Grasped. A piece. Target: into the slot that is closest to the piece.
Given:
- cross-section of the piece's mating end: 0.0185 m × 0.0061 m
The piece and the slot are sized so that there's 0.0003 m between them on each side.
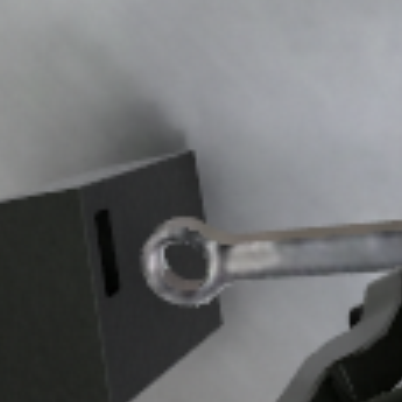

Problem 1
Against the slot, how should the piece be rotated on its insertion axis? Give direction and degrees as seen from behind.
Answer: Clockwise 18°
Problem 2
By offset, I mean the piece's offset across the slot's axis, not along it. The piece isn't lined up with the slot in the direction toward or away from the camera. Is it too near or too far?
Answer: Too near
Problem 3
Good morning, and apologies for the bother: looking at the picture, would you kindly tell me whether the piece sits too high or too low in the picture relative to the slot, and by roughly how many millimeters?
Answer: Too low, by 4.0 mm
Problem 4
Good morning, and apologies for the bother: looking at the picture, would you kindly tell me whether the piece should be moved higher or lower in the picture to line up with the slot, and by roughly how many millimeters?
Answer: Higher, by 4.0 mm
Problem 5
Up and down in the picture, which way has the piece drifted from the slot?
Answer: Down
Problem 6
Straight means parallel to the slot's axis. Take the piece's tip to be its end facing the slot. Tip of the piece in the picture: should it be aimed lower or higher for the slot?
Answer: lower
